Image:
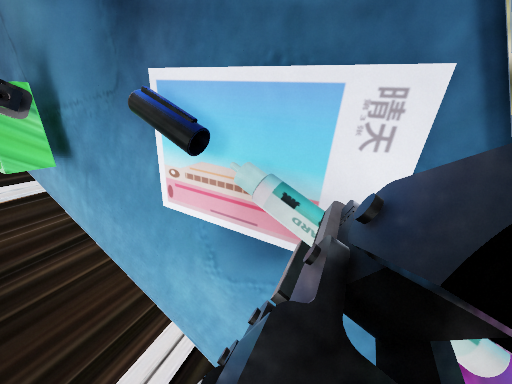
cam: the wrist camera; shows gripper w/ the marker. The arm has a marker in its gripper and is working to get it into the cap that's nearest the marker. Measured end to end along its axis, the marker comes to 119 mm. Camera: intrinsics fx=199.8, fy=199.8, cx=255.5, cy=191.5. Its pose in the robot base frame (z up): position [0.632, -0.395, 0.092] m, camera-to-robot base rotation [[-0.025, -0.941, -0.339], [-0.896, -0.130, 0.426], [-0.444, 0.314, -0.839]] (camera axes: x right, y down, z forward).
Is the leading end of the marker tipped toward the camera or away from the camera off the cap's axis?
Away

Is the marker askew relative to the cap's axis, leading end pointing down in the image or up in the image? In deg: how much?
Up, 2 deg

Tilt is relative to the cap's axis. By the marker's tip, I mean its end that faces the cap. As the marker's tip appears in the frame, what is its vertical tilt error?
Tip tilted up

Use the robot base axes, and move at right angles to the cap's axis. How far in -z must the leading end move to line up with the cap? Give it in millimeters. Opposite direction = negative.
-0.3

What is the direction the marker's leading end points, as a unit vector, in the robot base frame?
[0.49, 0.87, -0.05]

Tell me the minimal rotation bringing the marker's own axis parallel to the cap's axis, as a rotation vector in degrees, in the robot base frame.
[3, -1, 1]
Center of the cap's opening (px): (199, 142)
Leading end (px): (230, 163)
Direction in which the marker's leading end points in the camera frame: [-0.77, -0.59, 0.25]
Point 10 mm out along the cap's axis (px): (214, 152)
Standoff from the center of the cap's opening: 20.4 mm
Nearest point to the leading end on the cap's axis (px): (230, 163)
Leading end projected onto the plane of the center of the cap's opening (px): (200, 142)
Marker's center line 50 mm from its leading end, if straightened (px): (318, 223)
